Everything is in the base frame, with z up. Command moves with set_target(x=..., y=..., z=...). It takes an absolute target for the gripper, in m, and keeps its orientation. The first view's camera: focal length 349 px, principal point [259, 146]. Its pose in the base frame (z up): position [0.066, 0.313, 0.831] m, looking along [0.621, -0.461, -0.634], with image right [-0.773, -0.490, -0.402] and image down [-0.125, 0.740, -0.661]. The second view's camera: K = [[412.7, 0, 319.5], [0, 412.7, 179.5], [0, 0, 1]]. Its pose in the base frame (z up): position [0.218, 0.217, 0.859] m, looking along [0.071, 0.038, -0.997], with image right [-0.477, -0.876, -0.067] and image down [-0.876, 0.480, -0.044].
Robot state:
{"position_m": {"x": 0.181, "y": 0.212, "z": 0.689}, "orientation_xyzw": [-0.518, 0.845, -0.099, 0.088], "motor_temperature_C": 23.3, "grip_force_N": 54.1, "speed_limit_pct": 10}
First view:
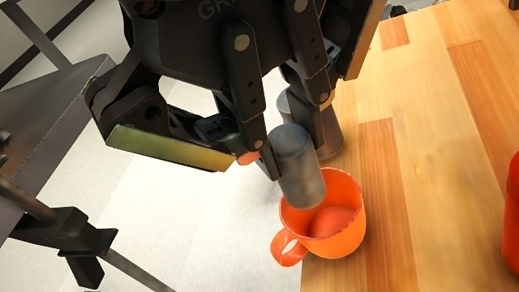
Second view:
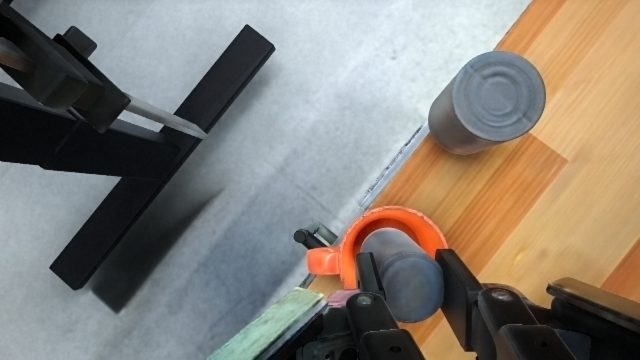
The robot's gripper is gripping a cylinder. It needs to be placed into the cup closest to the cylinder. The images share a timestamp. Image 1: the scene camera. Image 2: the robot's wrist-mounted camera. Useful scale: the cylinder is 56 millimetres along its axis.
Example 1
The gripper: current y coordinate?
0.212 m

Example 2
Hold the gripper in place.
set_target(x=0.181, y=0.212, z=0.689)

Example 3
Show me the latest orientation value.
[-0.518, 0.845, -0.099, 0.088]

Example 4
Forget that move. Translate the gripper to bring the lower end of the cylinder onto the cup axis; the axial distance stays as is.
set_target(x=0.175, y=0.211, z=0.689)
